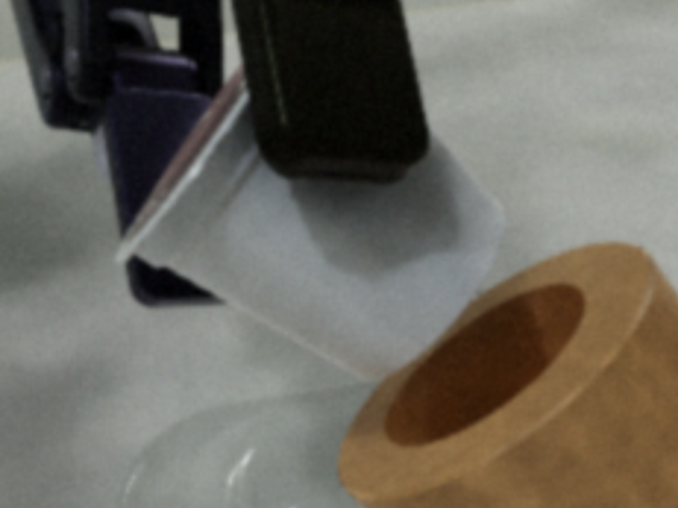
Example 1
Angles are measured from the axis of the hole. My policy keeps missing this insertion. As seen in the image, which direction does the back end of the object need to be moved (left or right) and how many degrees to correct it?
Right, 11 degrees
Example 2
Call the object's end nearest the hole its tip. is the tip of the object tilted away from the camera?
yes
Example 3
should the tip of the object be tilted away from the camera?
no
